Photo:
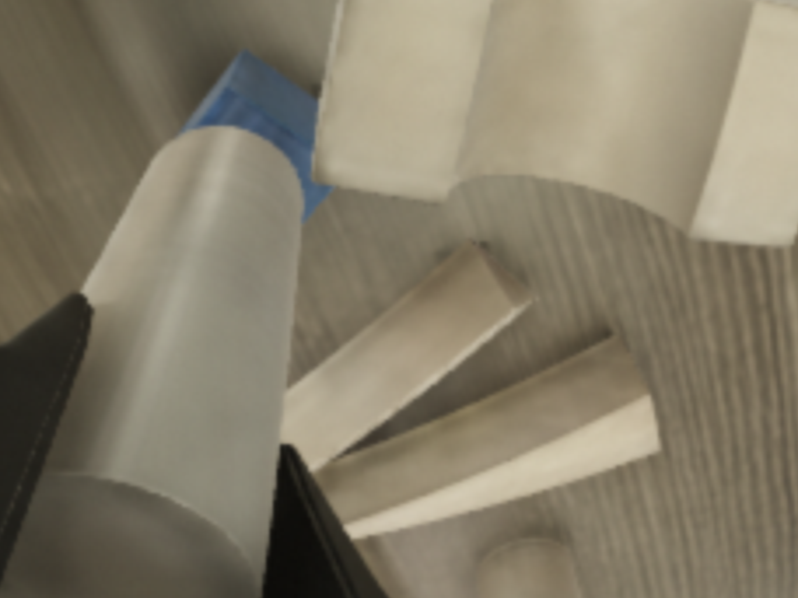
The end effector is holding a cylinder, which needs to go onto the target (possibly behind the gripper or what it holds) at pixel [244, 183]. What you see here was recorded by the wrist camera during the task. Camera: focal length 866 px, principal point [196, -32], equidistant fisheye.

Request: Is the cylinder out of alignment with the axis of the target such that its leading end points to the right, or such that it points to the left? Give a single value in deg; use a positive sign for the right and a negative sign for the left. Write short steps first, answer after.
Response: Leading end at [222, 201]
50 mm back along its center line: [174, 359]
If it were straight, that would be at [169, 355]
The difference has a component of 5.7 px to the right
At about 7.82 px/mm, that's 5.7 / 7.82 = 0.7 mm
Its rear end leans asin(0.7 / 50) = 1° that way, so its leading end points to the left
So: -1
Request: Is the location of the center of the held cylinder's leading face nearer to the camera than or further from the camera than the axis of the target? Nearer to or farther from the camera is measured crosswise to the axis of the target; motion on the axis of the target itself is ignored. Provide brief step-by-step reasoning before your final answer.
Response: Leading end at [222, 201], target at [244, 183]
Gap along the axis ≈ 13.9 mm
Pushed straight on, it lands at [231, 172]
Its miss has a component of 7.1 px nearer to the camera
Scale that way ≈ 4.67 px/mm
Offset = 7.1 / 4.67 = 1.5 mm
So: nearer
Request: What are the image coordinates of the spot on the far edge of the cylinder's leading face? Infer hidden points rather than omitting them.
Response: [201, 267]
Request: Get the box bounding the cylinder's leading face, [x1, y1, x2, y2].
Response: [143, 125, 303, 270]
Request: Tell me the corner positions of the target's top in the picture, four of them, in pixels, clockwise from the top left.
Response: [226, 84], [349, 171], [261, 274], [143, 192]
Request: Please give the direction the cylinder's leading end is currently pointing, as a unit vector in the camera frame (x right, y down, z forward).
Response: [0.15, -0.16, 0.98]
